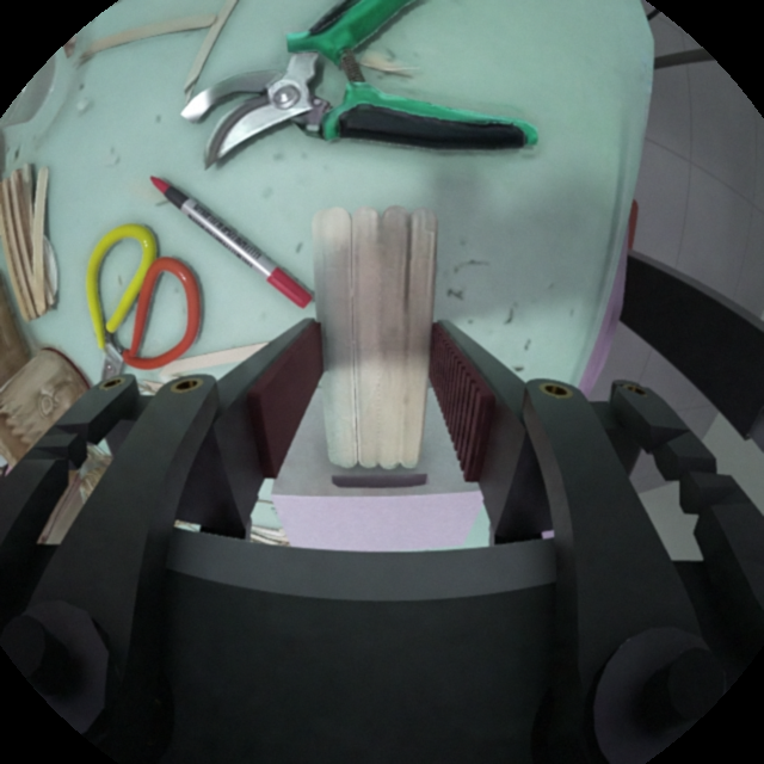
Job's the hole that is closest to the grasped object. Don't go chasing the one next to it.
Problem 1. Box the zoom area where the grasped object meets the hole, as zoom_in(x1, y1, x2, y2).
zoom_in(150, 130, 550, 530)
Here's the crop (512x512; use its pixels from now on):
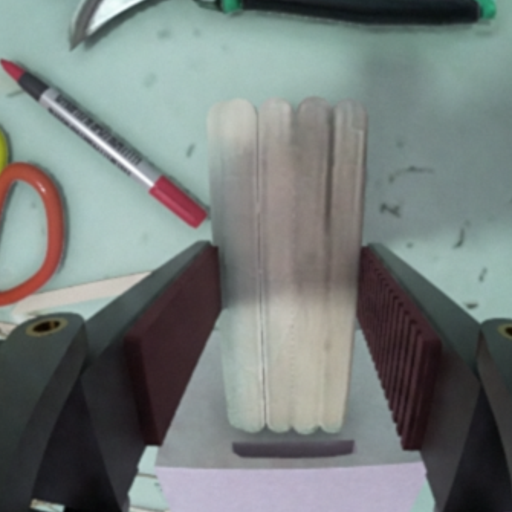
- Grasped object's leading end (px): (287, 429)
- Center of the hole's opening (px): (294, 449)
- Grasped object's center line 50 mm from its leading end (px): (287, 310)
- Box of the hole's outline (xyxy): [231, 440, 357, 458]
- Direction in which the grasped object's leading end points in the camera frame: [-0.01, 0.89, 0.46]
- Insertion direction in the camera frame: [-0.03, 0.82, 0.57]
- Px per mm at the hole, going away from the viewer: 2.1
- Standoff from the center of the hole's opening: 3 mm
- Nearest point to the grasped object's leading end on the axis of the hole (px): (294, 444)
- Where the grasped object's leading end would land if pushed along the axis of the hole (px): (287, 435)
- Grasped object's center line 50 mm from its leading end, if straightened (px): (290, 320)
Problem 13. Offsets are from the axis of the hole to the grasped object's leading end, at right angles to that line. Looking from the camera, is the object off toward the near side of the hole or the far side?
Far side
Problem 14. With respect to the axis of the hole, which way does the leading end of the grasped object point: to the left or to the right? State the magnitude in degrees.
Right, 1.5°
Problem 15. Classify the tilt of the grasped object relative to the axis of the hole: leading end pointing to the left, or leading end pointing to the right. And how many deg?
Right, 1.5°
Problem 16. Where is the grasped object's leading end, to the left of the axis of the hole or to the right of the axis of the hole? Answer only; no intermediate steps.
Left
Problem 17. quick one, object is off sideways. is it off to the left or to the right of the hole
to the left
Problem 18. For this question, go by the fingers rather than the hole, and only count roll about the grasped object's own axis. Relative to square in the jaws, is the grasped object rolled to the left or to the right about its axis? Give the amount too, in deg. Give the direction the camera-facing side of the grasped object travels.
Left, 0.2°
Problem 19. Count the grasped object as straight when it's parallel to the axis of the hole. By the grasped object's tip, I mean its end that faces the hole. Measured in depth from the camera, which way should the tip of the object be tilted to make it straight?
Away from the camera
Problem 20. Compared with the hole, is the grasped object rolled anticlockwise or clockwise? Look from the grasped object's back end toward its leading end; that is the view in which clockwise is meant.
Clockwise
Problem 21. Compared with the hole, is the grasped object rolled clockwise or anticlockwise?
Clockwise
